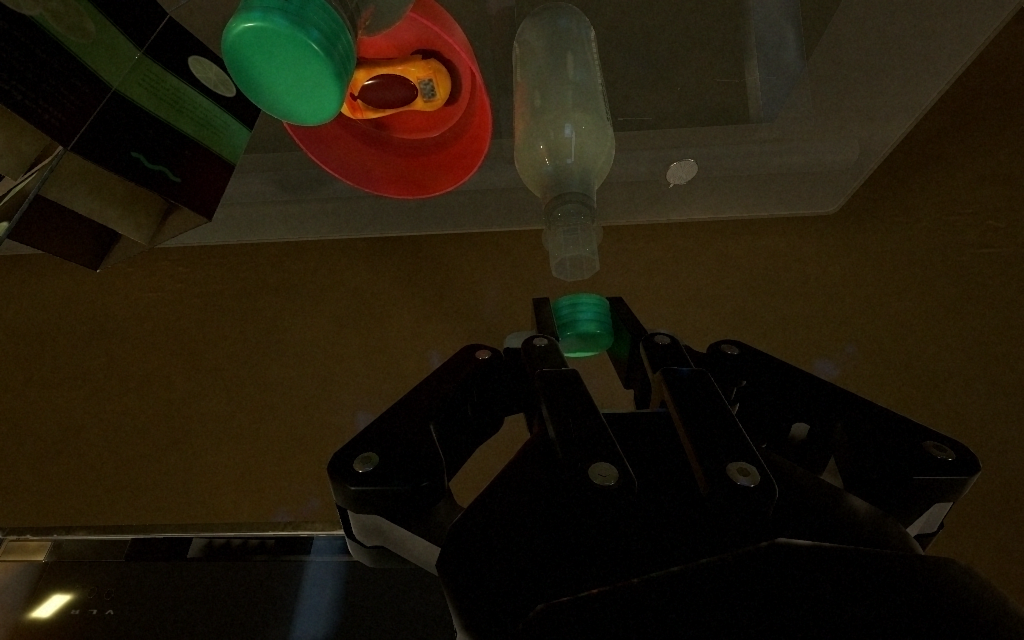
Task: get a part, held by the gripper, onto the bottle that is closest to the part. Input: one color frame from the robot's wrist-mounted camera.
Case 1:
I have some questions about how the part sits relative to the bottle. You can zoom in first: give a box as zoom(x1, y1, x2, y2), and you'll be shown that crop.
zoom(500, 220, 670, 390)
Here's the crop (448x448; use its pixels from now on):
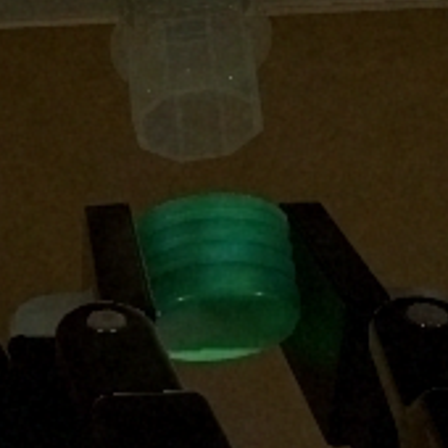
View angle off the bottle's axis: 55 deg
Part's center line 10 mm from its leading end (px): [211, 290]
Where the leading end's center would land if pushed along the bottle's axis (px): [198, 163]
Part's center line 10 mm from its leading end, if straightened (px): [210, 289]
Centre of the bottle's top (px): [198, 124]

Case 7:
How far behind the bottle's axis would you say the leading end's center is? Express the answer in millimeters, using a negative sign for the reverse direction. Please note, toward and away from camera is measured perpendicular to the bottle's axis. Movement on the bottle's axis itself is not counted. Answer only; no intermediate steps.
+10.6

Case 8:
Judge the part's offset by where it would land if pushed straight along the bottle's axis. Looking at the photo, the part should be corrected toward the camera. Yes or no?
Yes
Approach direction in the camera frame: [-0.01, -0.88, 0.48]
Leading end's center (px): [205, 232]

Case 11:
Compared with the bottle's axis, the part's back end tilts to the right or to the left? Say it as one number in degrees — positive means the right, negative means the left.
+1
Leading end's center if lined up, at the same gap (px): [205, 196]

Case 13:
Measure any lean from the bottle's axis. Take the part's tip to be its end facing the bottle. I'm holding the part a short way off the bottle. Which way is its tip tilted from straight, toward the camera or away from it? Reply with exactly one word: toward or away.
toward

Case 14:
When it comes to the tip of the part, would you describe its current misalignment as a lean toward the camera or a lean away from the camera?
Toward
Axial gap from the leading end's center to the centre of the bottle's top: 13.0 mm
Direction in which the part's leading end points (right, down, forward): [-0.03, -0.89, 0.45]
